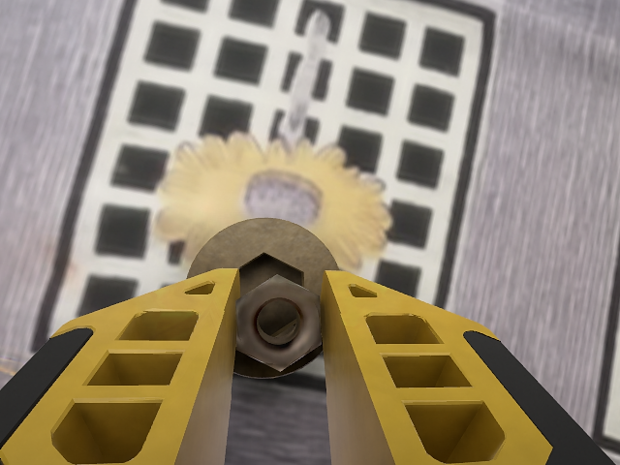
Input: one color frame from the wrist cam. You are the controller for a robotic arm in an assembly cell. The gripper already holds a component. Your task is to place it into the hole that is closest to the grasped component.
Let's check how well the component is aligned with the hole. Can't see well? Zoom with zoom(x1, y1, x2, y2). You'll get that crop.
zoom(190, 230, 390, 430)
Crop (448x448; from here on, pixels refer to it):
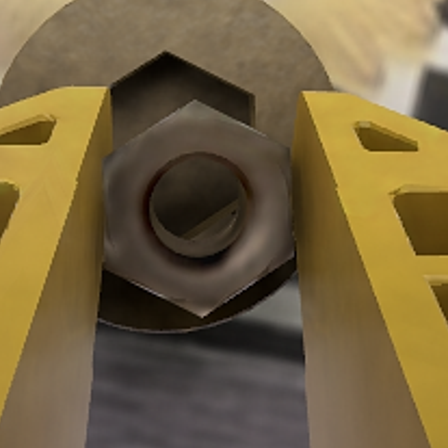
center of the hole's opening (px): [168, 150]
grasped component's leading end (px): [195, 196]
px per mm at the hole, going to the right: 9.1
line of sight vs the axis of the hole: 3°
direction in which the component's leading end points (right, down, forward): [-0.10, 0.10, 0.99]
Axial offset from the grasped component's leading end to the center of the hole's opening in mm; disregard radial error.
Can't tell exactly from nearly end-on: about 0 to 4 mm. A side view would help.
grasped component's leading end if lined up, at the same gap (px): [168, 150]
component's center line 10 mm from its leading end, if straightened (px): [197, 206]
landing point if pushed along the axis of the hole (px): [195, 196]
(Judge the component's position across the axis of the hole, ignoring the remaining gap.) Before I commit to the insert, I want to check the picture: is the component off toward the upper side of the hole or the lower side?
It's off toward the lower side in the picture.
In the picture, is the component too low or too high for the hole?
It's too low in the picture.
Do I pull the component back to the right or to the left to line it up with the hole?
left
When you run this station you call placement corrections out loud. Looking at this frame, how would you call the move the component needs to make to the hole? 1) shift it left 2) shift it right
1
